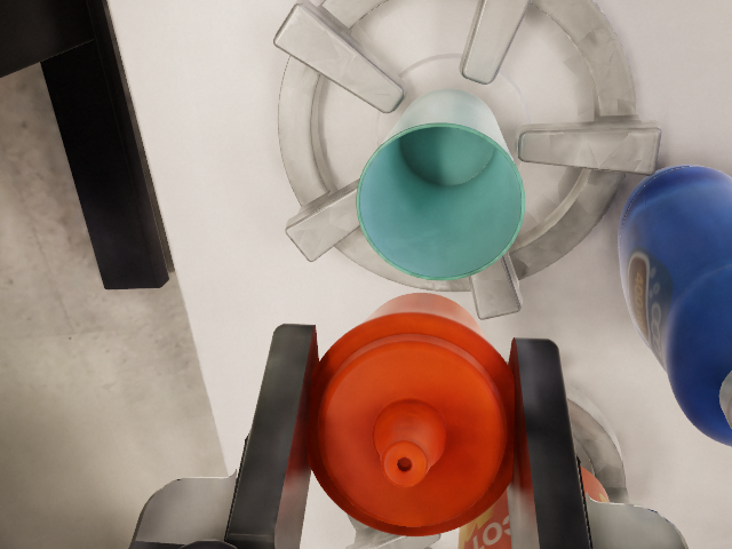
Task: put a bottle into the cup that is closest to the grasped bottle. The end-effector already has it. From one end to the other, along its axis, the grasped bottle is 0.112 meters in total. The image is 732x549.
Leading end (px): (421, 358)
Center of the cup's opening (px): (439, 205)
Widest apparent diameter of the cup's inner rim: 162 px
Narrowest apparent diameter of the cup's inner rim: 149 px
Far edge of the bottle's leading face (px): (413, 423)
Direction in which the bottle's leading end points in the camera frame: [0.09, -0.01, 1.00]
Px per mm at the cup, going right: 3.5
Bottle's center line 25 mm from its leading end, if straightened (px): (414, 415)
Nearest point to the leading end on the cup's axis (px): (433, 257)
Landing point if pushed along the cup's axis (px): (427, 296)

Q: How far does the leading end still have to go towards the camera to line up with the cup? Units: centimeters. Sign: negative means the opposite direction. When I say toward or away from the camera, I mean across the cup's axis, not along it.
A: 3.0

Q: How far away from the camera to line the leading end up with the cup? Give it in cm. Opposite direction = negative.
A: -3.0

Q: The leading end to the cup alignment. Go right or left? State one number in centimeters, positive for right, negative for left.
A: 0.0

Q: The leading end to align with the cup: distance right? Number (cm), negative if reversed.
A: 0.0

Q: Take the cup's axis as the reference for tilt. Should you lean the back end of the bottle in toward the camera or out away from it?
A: away

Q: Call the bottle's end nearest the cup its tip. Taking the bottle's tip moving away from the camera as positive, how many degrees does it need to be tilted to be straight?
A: -25.7°
